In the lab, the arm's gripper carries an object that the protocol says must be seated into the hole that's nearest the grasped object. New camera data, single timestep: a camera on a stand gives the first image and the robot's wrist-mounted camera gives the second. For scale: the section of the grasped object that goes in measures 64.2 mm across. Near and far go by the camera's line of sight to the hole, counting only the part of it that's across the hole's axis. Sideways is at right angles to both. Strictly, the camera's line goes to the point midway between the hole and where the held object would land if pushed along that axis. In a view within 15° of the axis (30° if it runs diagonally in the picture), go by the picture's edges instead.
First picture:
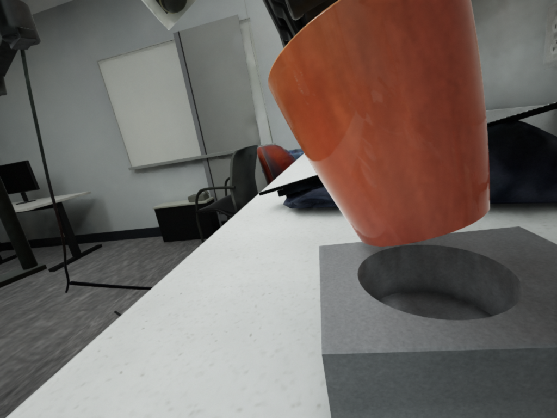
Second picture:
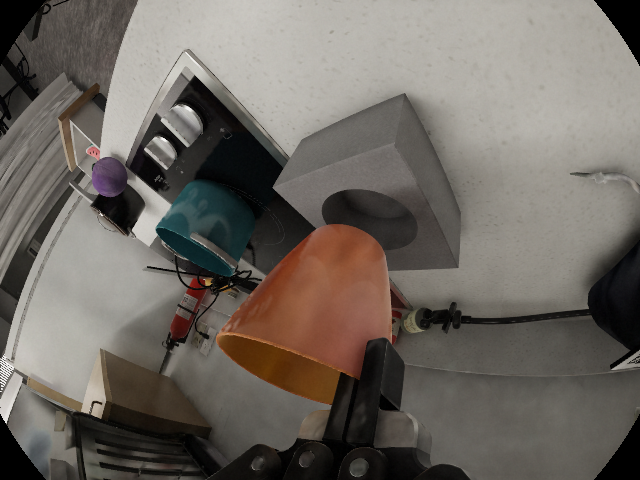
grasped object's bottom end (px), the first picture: (419, 224)
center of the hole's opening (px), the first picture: (429, 273)
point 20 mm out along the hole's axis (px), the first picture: (428, 234)
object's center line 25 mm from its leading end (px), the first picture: (399, 169)
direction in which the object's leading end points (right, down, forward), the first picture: [0.36, 0.93, 0.04]
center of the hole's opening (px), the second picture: (368, 223)
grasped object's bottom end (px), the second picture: (345, 255)
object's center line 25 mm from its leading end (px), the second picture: (333, 288)
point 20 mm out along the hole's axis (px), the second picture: (361, 249)
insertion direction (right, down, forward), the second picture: [0.33, -0.83, 0.45]
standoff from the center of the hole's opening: 2.75 cm
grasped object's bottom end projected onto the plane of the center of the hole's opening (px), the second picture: (356, 219)
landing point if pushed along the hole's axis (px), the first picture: (421, 281)

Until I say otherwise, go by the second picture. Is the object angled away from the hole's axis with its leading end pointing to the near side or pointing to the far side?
far side

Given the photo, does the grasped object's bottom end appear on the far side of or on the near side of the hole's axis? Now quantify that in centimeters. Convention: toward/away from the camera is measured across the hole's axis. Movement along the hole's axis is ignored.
0.05 cm to the near side

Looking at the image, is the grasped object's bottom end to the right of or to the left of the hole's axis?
left
